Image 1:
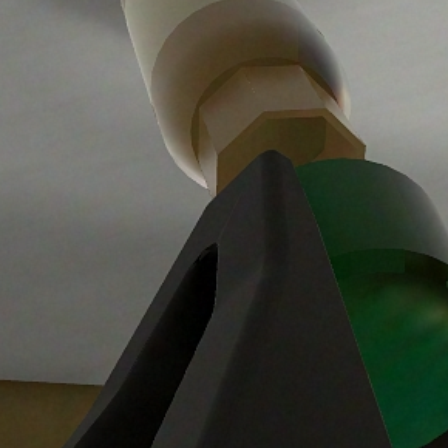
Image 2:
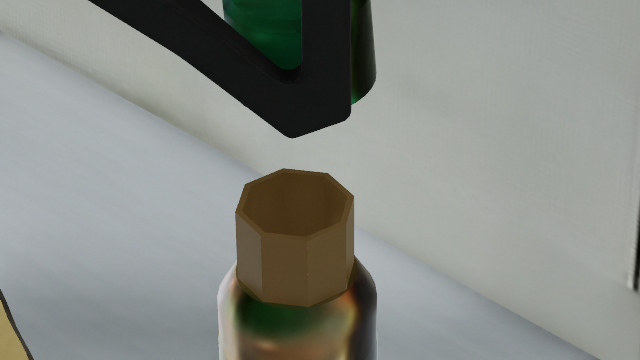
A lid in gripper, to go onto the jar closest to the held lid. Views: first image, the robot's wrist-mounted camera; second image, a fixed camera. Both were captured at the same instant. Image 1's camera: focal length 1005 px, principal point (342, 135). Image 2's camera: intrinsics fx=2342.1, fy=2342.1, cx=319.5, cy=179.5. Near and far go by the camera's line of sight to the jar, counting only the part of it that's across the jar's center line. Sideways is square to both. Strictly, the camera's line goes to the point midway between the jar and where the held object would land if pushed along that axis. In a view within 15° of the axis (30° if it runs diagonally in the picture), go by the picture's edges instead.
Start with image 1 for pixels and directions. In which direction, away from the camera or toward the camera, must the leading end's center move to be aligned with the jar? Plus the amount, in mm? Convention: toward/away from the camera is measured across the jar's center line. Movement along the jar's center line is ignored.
Away, 4 mm
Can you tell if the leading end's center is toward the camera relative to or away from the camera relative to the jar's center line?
Toward
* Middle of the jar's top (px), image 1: (291, 179)
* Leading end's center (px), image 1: (335, 260)
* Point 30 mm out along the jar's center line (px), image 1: (339, 281)
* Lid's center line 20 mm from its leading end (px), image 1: (365, 354)
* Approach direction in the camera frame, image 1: [-0.27, -0.44, 0.86]
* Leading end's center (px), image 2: (304, 78)
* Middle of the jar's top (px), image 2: (294, 203)
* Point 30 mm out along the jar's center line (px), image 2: (290, 93)
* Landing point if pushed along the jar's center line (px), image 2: (307, 193)
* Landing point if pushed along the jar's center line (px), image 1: (285, 156)
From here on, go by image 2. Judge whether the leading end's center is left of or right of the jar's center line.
Right
